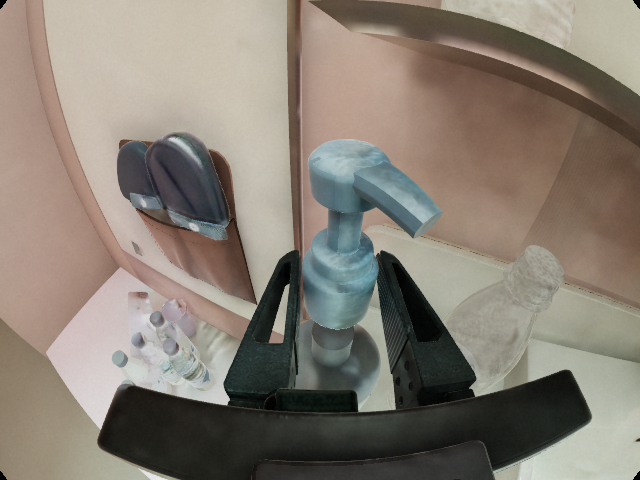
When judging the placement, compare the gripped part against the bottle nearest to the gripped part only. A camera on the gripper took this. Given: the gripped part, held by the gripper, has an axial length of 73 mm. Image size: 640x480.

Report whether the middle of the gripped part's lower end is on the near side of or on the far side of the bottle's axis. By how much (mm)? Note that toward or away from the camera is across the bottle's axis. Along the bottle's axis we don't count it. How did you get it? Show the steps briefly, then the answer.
Bottom at [336, 301], bottle at [333, 331]
Gap along the axis ≈ 32.2 mm
Pushed straight on, it lands at [332, 333]
Its miss has a component of 2.8 px to the near side
Scale that way ≈ 1.58 px/mm
Offset = 2.8 / 1.58 = 1.8 mm
Answer: 1.8 mm to the near side
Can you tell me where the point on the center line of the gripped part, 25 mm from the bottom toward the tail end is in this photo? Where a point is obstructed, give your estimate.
[340, 264]
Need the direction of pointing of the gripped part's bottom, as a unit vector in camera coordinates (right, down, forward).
[-0.02, 0.74, 0.68]
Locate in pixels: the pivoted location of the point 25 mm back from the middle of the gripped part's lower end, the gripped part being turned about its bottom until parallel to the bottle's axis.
[340, 264]
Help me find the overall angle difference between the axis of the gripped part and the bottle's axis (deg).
0
